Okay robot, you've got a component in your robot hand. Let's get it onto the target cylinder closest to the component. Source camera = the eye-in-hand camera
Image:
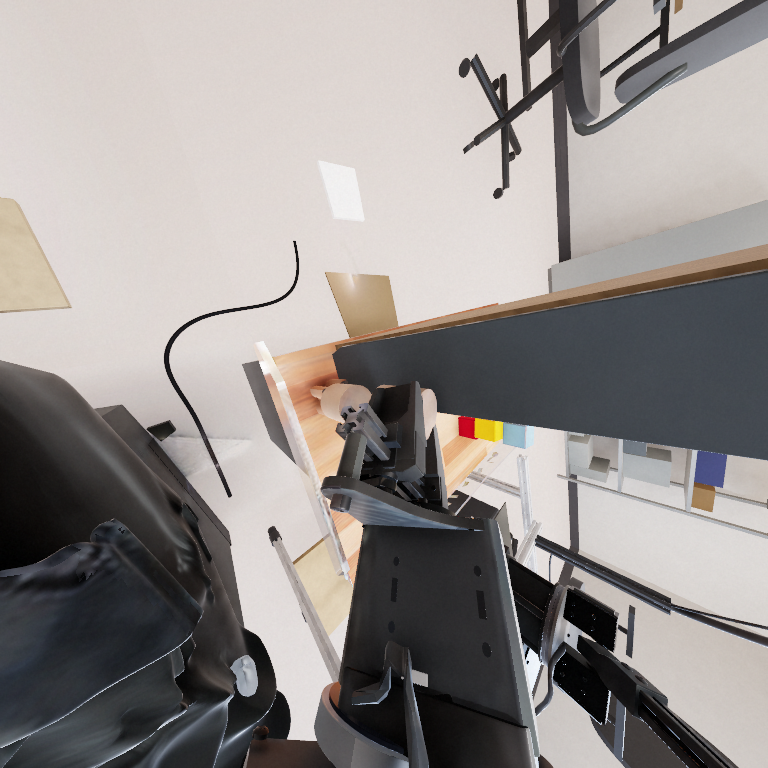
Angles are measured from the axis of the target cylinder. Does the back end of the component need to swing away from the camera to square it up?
No
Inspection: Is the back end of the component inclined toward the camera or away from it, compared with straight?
The back end is inclined 15.0° away from the camera.
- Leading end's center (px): (382,407)
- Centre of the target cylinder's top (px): (357,405)
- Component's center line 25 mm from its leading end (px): (418,413)
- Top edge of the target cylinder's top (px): (361,385)
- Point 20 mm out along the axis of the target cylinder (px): (374,409)
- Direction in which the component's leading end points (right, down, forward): [-0.81, -0.07, 0.58]
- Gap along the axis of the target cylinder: 28 mm
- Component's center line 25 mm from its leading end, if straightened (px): (411,413)
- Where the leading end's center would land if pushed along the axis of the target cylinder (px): (358,403)
